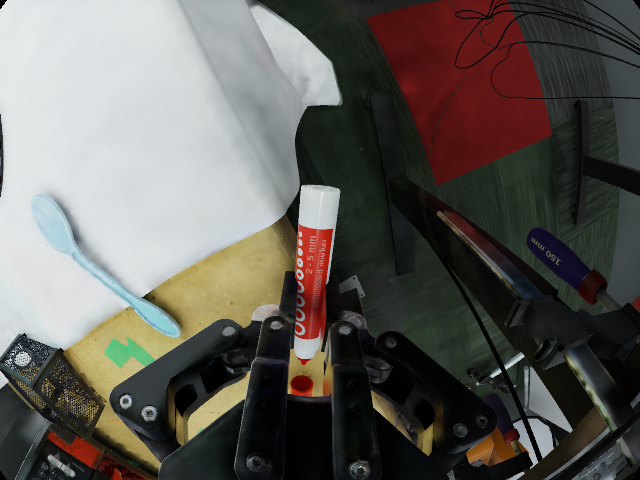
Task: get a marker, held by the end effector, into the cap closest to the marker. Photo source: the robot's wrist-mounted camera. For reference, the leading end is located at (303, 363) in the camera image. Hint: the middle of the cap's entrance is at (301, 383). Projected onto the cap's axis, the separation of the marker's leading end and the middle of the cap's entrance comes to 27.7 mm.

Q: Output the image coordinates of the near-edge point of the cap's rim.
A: (301, 391)

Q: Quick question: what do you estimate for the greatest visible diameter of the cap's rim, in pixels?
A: 19 px

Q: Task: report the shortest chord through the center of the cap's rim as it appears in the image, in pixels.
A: 15 px

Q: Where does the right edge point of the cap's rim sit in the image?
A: (311, 384)

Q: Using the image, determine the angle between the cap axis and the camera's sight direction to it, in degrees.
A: 36.3°

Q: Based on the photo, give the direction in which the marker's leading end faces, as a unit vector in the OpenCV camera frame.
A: [-0.10, 0.94, 0.32]

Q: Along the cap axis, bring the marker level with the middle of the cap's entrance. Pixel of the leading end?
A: (302, 388)

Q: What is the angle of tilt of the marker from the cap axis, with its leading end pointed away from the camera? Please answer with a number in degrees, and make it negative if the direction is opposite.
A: -4.8

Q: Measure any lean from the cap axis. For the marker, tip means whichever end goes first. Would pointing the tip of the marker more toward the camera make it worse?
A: Yes

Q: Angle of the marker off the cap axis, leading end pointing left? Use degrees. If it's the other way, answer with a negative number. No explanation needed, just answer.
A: 1.0

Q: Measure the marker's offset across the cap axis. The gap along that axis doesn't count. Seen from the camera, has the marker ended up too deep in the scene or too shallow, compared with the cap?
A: Too shallow

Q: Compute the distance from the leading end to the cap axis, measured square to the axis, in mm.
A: 4.0 mm
